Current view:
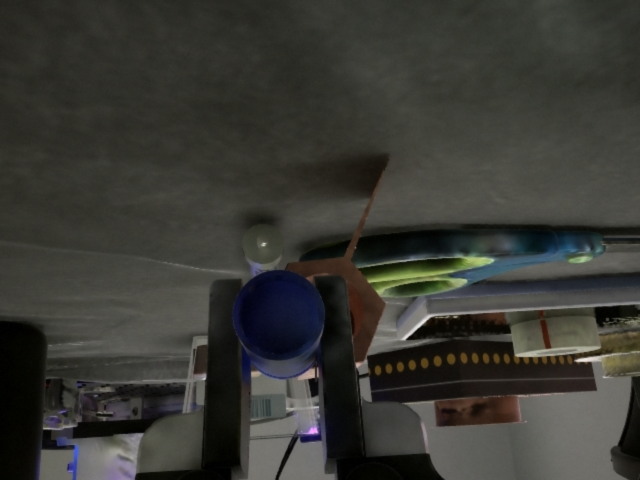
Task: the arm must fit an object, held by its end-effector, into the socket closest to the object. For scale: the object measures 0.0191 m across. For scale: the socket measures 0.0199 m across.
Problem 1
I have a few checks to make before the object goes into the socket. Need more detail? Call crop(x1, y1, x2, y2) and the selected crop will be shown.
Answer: crop(190, 160, 510, 480)
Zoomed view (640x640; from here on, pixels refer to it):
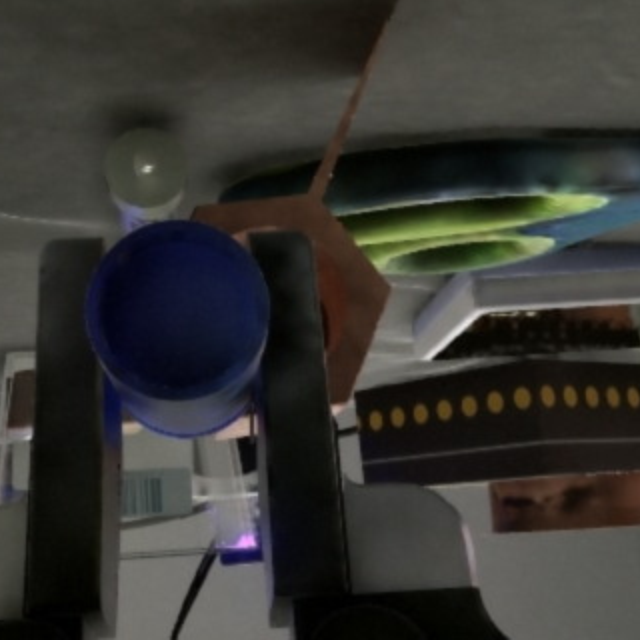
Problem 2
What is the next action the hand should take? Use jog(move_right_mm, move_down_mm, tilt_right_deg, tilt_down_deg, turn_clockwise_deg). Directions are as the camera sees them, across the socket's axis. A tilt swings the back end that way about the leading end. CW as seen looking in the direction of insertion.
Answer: jog(10.5, -7.8, 1, 0, 0)
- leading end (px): [186, 360]
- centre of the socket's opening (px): [270, 302]
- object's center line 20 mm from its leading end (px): [183, 333]
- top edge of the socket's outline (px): [270, 226]
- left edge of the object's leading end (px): [108, 360]
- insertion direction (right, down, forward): [-0.06, 0.30, 0.95]
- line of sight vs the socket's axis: 11°
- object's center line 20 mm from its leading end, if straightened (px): [186, 334]
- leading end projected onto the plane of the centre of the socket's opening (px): [186, 363]
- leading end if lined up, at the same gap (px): [272, 298]
